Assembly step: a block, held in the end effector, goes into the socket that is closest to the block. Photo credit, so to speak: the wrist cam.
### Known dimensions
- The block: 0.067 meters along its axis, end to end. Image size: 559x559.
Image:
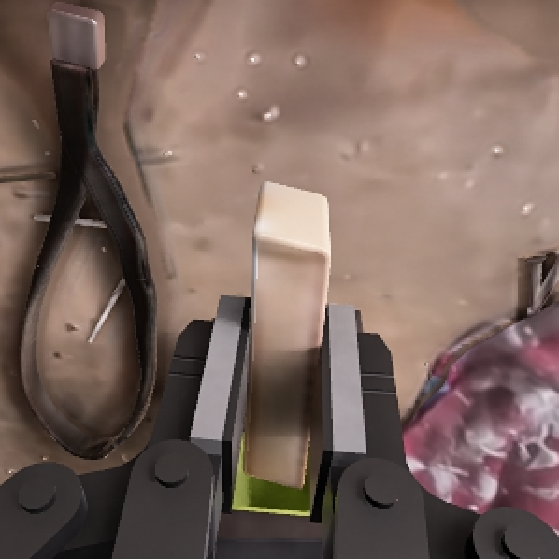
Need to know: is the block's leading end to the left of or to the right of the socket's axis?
right
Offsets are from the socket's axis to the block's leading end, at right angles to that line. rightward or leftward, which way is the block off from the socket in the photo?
rightward
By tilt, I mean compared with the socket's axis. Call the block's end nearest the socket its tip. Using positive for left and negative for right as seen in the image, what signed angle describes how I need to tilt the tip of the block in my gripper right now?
-7.7°
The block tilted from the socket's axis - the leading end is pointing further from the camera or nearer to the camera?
further
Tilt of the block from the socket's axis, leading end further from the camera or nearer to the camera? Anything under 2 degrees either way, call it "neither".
further
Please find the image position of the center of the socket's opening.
(273, 470)
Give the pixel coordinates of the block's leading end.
(275, 454)
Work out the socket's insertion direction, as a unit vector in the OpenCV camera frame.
[0.12, 0.87, 0.48]
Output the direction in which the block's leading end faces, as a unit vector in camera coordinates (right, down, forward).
[-0.02, 0.77, 0.64]
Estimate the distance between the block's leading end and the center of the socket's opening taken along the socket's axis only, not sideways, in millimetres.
3.2 mm
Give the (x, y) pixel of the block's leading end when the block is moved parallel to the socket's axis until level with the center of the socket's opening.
(276, 464)
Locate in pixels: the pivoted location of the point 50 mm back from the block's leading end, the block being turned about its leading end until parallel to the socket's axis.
(254, 267)
